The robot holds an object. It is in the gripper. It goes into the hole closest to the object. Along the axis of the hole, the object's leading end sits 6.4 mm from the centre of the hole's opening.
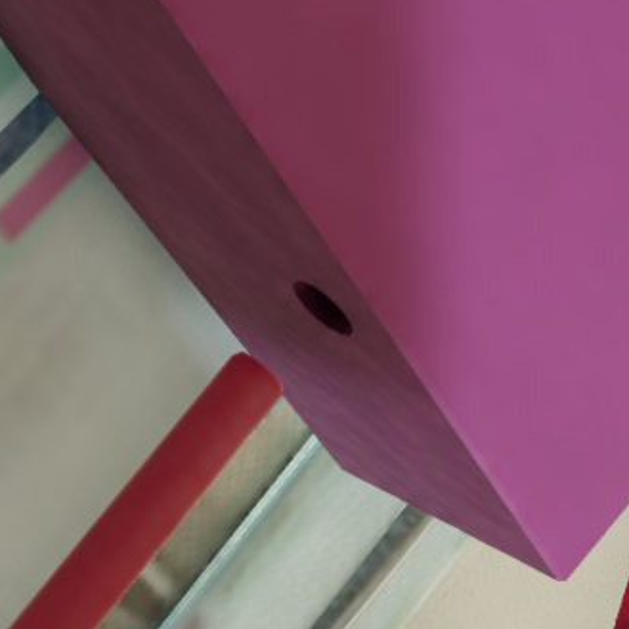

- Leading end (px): [262, 368]
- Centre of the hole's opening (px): [322, 308]
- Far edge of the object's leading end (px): [260, 370]
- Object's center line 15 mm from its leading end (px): [151, 508]
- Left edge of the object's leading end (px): [237, 348]
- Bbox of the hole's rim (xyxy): [292, 280, 352, 335]
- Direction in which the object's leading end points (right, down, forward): [0.63, -0.78, 0.00]
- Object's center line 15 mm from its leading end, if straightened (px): [143, 501]
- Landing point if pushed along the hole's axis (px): [312, 313]
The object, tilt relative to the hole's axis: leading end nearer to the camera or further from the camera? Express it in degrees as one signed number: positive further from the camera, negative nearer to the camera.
-7
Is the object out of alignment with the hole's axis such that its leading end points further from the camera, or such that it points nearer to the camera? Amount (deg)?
7° nearer
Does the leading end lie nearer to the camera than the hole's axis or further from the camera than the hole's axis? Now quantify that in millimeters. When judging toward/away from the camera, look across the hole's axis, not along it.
3 mm further
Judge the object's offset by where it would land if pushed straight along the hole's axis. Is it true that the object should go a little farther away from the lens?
No
